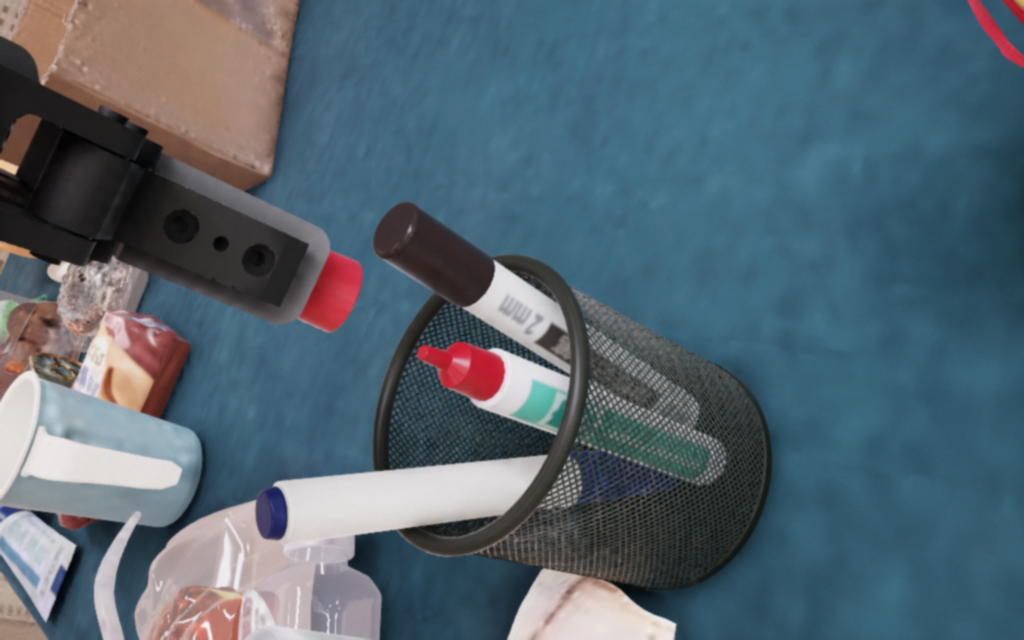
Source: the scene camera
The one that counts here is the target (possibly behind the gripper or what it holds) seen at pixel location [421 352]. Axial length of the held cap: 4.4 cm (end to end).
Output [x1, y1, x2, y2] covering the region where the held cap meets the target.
[290, 180, 490, 380]
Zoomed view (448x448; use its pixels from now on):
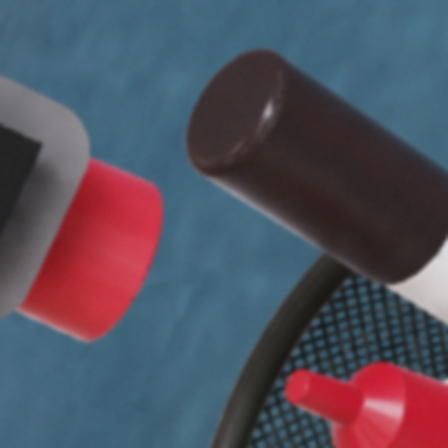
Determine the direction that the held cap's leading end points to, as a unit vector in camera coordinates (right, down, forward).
[0.78, 0.37, 0.51]
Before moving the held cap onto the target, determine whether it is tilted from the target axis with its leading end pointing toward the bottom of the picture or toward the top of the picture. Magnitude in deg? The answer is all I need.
Down, 1.5°
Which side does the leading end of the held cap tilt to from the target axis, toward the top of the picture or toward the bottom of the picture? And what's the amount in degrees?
Down, 1.5°
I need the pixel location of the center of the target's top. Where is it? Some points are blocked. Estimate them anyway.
(295, 385)
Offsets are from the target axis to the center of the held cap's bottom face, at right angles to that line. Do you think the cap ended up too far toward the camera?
Yes
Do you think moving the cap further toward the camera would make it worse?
Yes
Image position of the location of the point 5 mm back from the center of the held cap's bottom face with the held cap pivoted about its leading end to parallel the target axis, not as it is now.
(77, 245)
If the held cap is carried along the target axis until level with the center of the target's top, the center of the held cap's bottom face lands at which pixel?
(324, 346)
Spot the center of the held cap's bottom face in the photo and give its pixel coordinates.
(118, 262)
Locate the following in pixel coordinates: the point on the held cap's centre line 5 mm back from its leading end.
(75, 243)
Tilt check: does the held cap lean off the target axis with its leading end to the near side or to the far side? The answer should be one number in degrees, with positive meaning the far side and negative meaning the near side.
-8.3
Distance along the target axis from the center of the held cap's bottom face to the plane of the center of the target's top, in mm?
27.7 mm
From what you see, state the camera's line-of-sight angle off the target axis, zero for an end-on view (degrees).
55.4°
